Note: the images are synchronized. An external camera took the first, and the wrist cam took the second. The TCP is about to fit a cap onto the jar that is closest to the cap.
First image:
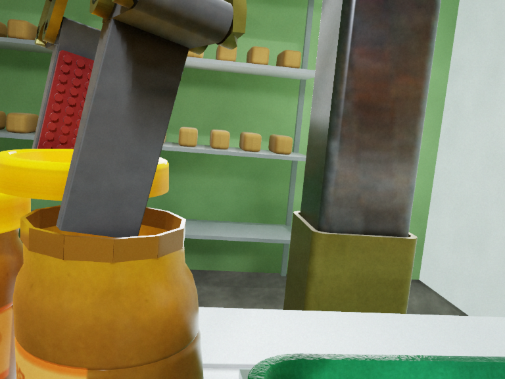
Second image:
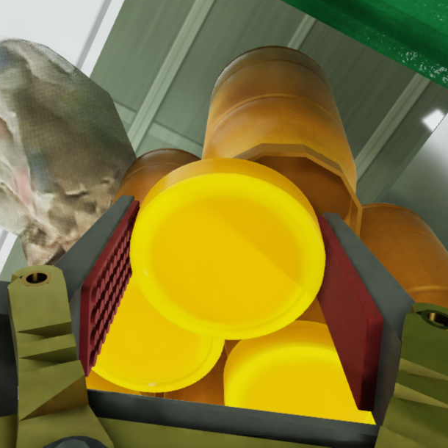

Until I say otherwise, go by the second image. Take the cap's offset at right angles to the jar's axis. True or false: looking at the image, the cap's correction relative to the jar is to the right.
True
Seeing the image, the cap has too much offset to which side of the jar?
The left
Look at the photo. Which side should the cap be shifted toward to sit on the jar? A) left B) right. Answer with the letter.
B
